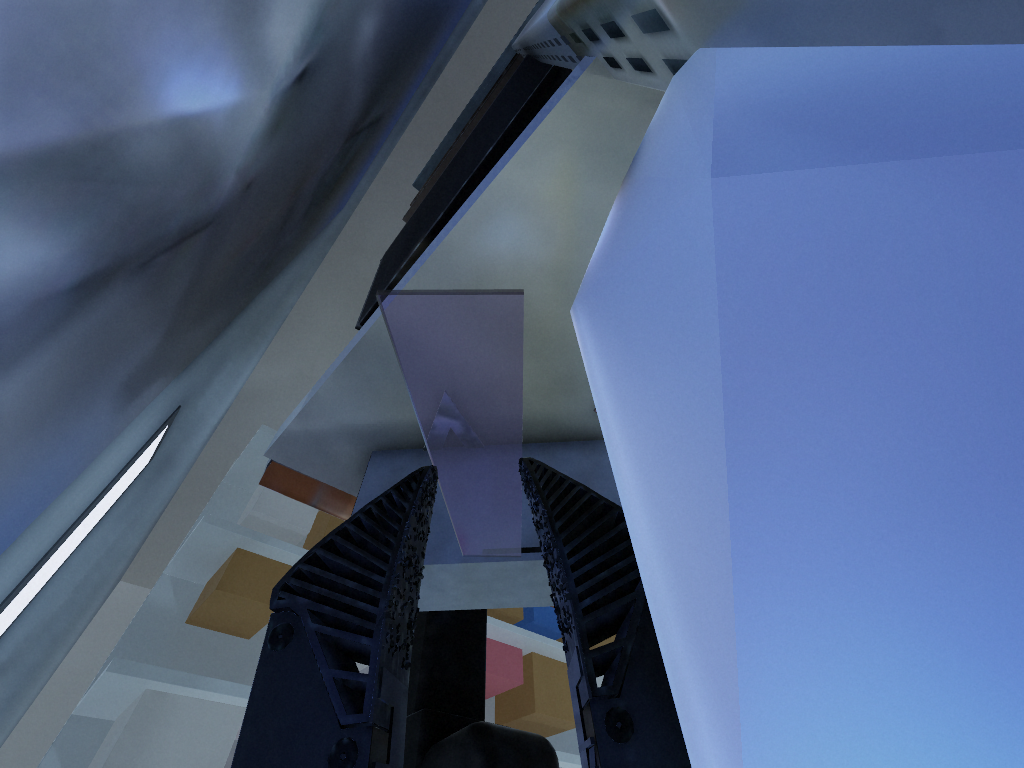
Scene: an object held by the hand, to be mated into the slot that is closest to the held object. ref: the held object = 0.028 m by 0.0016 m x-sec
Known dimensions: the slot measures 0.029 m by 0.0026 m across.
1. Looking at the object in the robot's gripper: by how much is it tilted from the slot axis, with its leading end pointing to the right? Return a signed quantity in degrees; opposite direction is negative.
-1
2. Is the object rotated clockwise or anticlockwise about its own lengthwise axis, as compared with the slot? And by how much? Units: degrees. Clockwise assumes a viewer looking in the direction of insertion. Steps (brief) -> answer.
Across its leading end, its midline runs from (463, 555) to (521, 555)
Matched to the slot, that would run from (463, 556) to (521, 554)
So it's rolled about 2° clockwise
=> clockwise, 2°
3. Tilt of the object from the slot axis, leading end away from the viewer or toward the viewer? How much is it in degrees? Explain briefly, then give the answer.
If it were straight, the object would be seen about 30° from end-on
It's seen about 17° from end-on
Its tail end leans 30 - 17 = 13° toward the viewer, so its leading end points away from the viewer
=> away, 13°
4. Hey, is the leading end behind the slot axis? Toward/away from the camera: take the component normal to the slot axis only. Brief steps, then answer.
Leading end at (492, 555), slot at (516, 550)
Gap along the axis ≈ 3.1 mm
Pushed straight in, it lands at (492, 558)
Its miss has a component of 4.7 px toward the viewer
Scale that way ≈ 1.89 px/mm
Offset = 4.7 / 1.89 = 2.5 mm
=> no
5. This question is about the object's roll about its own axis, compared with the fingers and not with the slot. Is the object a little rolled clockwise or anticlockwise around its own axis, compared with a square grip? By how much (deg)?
clockwise, 6°
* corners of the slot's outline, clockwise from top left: (487, 549), (545, 546), (546, 551), (487, 554)
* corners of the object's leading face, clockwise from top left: (463, 553), (521, 553), (521, 557), (463, 556)
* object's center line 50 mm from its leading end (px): (485, 515)
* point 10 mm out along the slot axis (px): (515, 539)
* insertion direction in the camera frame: [0.05, 0.79, 0.62]
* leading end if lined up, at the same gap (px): (516, 547)
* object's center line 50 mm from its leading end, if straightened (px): (481, 489)
